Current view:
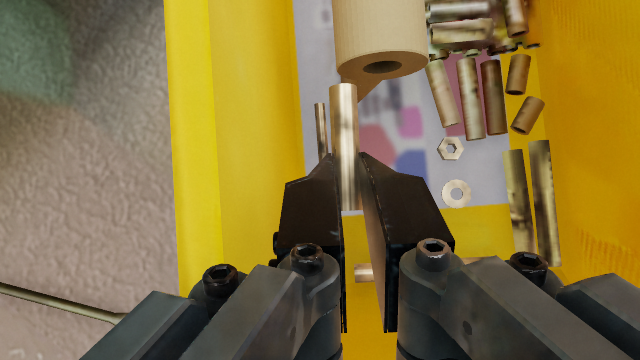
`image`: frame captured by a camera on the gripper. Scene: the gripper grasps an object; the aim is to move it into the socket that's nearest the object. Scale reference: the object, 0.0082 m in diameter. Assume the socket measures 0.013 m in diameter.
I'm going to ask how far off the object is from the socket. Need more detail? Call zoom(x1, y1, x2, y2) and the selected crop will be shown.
zoom(220, 0, 470, 250)
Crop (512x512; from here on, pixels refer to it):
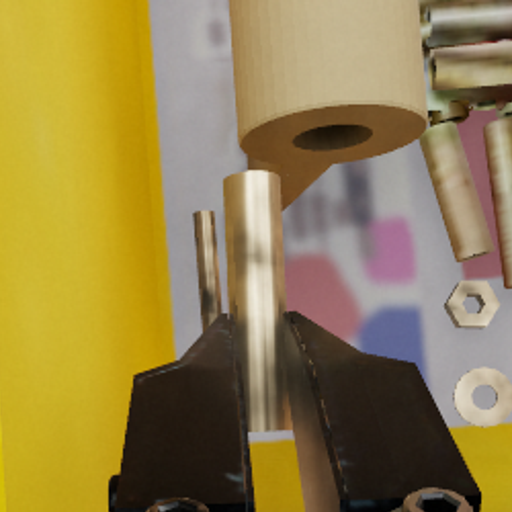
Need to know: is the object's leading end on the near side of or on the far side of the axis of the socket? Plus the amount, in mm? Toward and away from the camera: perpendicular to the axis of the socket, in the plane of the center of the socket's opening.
near side, 16.3 mm
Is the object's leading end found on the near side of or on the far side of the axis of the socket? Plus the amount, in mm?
near side, 16.3 mm
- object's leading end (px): (251, 179)
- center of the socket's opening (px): (332, 138)
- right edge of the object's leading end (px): (279, 177)
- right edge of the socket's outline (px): (373, 133)
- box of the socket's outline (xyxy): [291, 124, 372, 150]
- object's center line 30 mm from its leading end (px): (261, 382)
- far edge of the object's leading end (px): (253, 187)
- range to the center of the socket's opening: 15.4 cm
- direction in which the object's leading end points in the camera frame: [-0.04, -1.00, 0.08]
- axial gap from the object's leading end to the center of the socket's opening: 10.1 mm
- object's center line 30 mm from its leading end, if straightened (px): (265, 382)
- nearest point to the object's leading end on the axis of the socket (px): (336, 198)
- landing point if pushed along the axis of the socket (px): (246, 112)
